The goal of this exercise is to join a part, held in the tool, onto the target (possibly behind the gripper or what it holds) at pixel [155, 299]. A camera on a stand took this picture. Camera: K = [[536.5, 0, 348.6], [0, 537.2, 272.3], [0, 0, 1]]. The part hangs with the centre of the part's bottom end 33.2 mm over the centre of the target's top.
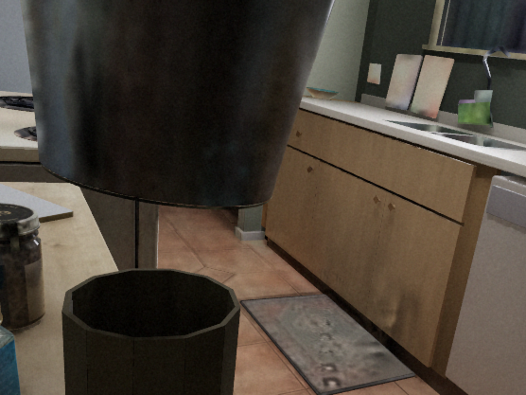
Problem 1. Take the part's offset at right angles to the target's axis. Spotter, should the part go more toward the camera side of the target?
No

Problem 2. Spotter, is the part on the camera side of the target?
Yes

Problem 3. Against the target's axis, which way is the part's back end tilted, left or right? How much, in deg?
Right, 4°

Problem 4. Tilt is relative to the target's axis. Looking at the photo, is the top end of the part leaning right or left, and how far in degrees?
Right, 4°

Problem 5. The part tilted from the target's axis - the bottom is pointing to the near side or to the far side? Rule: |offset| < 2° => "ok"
ok

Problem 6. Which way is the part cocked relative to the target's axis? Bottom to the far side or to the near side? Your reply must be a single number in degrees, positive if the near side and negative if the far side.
+1
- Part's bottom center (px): (163, 177)
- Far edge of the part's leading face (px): (163, 156)
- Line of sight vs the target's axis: 64°
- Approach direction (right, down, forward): [-0.15, 0.92, 0.36]
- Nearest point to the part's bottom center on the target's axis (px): (158, 170)
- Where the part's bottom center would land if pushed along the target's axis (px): (160, 310)
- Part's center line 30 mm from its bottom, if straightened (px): (168, 32)
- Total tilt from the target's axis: 4°
